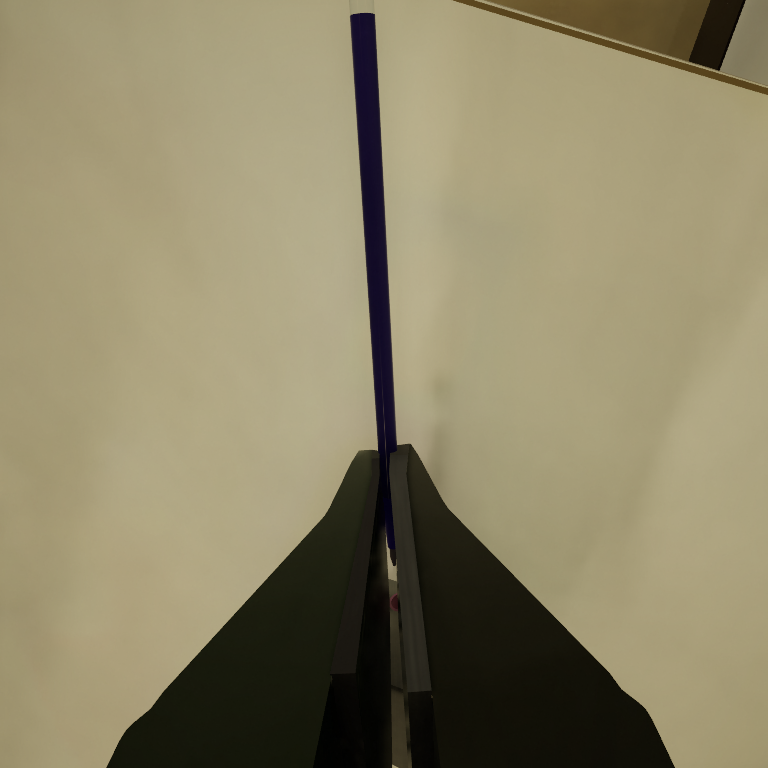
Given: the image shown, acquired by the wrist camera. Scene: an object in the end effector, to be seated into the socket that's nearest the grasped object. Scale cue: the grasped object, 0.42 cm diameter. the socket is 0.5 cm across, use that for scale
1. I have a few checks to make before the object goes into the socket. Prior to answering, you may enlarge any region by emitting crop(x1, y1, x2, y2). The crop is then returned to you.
crop(280, 410, 510, 640)
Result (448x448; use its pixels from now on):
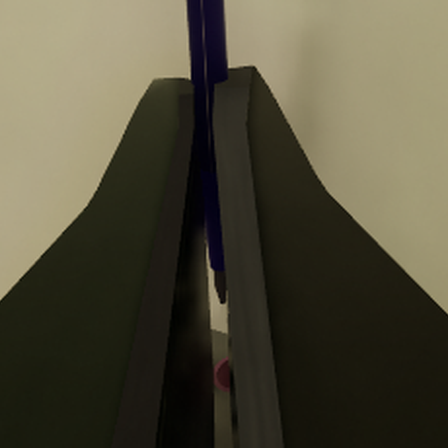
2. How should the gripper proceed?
Tilt the object's rear end 8.4 degrees to the left, pivoting on its leading end. Shift the object 2.8 mm toward the viewer. Then slide it straight in.
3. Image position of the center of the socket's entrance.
(237, 372)
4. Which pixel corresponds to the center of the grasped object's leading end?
(222, 302)
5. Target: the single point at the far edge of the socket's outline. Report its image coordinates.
(233, 357)
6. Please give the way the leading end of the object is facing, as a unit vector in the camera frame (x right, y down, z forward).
[0.05, 0.92, 0.38]
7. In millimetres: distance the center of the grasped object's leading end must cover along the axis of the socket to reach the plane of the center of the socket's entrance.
8.4 mm
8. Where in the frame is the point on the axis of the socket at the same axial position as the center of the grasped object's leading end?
(224, 319)
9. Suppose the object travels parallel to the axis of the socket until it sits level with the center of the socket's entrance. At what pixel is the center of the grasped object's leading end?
(235, 355)
